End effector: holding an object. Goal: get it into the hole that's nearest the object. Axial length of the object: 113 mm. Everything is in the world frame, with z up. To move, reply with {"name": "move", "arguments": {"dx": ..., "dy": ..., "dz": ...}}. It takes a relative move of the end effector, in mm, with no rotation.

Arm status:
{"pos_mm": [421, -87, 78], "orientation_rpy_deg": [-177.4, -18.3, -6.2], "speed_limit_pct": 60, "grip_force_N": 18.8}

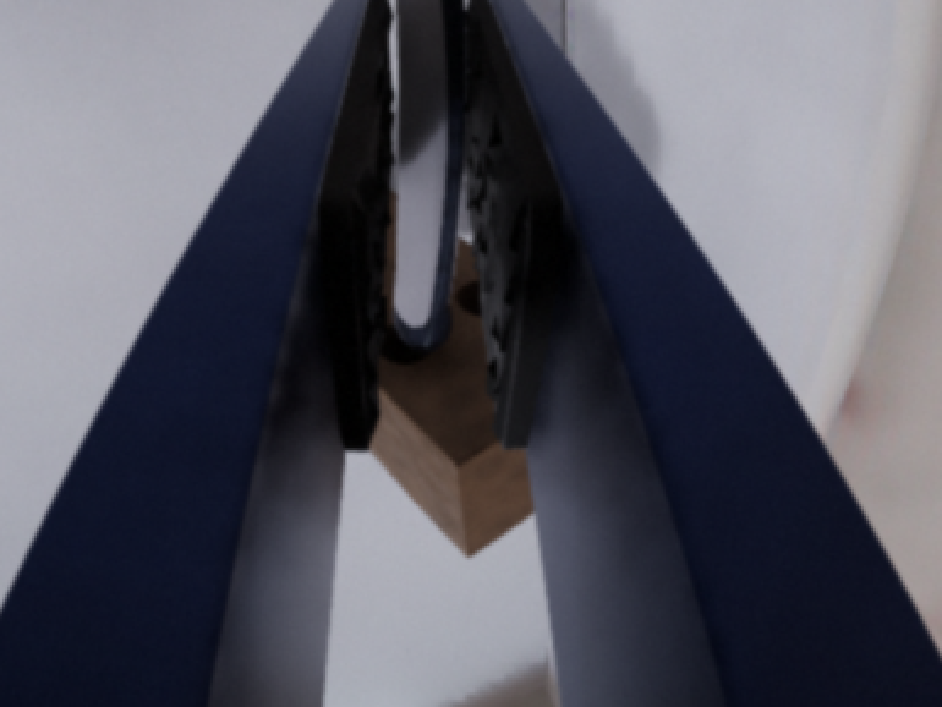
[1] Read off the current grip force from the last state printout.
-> 18.8 N
